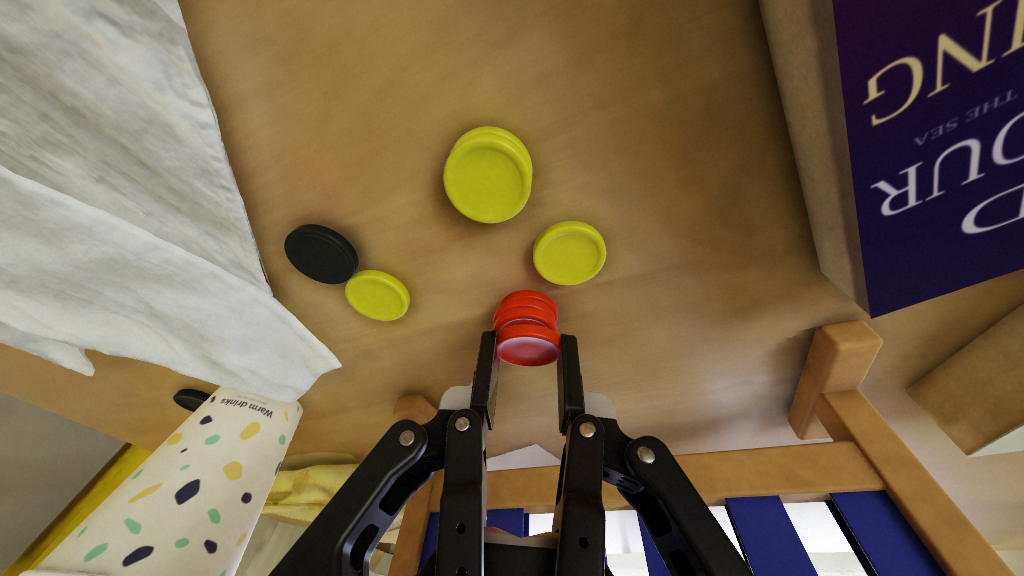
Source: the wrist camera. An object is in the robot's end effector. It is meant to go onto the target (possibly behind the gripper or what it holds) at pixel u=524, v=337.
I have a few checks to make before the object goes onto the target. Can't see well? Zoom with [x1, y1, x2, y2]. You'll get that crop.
[450, 280, 600, 430]
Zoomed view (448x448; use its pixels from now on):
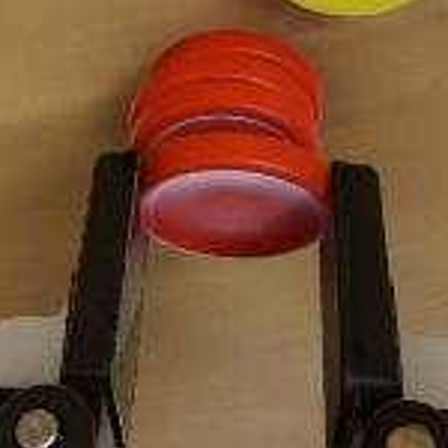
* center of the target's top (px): (223, 171)
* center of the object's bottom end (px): (233, 184)
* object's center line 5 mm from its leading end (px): (232, 212)
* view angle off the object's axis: 61 degrees
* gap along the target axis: 6.7 mm
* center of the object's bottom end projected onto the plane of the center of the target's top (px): (234, 151)
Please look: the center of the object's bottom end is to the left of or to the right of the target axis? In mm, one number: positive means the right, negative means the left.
1.7
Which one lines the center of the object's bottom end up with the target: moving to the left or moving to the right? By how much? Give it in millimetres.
left, 1.7 mm
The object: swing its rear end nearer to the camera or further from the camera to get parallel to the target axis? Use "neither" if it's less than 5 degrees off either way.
nearer
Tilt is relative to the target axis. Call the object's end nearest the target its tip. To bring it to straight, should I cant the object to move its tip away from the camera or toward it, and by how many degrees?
Tip away from the camera, 11°
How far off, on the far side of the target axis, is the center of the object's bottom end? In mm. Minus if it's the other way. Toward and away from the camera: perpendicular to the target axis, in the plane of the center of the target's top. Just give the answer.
-5.1
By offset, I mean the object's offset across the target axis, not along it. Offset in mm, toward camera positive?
5.1 mm
